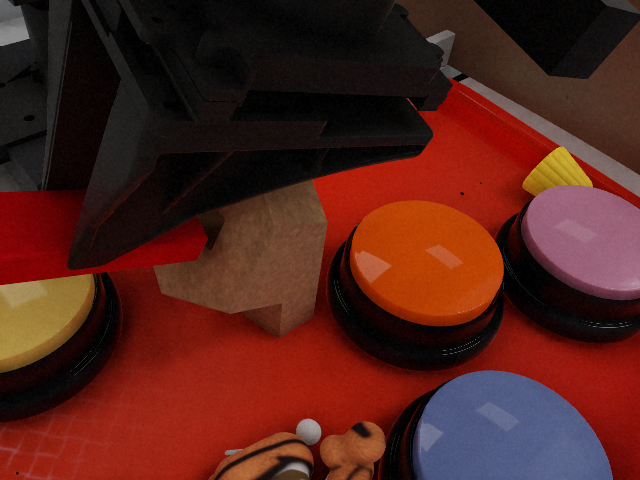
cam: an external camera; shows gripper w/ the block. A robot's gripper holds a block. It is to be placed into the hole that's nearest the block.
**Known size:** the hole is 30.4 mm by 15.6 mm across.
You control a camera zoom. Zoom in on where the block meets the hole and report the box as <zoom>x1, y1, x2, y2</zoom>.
<zoom>0, 70, 320, 390</zoom>
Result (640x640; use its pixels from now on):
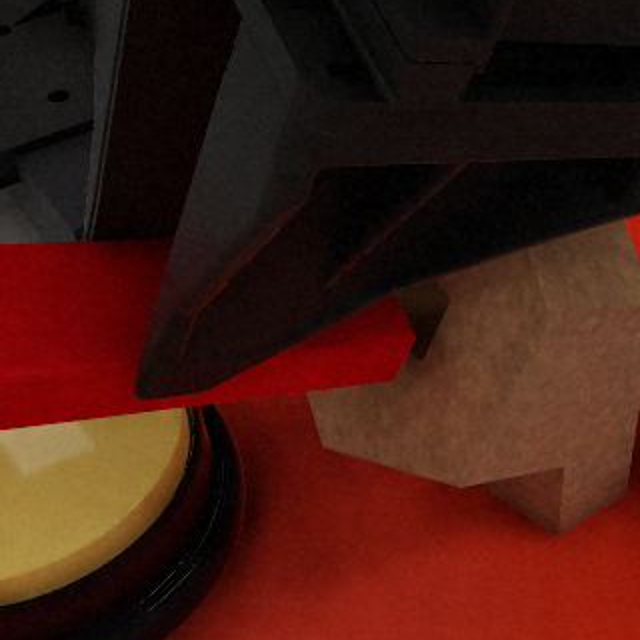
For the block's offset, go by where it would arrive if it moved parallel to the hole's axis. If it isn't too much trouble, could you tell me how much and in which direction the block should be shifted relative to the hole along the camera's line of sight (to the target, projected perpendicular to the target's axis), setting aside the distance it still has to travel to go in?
2.3 mm away from the camera
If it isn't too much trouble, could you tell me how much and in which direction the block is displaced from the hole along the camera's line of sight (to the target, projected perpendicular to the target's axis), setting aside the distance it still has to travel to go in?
2.3 mm toward the camera
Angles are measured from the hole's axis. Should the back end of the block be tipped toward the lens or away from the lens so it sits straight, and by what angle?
Toward the lens, 11°
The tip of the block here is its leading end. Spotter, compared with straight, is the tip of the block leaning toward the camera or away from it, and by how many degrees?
Toward the camera, 11°
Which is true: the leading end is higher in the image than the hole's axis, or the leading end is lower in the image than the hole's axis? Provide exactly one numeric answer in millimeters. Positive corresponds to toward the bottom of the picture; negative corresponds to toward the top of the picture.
3.7
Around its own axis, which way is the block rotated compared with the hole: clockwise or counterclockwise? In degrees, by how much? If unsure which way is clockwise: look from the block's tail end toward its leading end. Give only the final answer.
11 deg clockwise
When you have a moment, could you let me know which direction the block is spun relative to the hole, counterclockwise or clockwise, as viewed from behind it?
Clockwise
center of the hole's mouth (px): [393, 286]
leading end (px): [379, 305]
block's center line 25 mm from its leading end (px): [256, 315]
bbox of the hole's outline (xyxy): [339, 211, 451, 363]
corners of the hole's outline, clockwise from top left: [366, 211], [451, 299], [421, 363], [339, 274]
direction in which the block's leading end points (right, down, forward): [0.75, -0.09, 0.65]
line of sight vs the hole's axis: 50 deg
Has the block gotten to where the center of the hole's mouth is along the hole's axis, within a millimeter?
no
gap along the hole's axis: 5.6 mm
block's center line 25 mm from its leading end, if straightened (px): [269, 310]
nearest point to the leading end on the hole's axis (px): [371, 286]
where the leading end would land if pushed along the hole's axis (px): [401, 304]
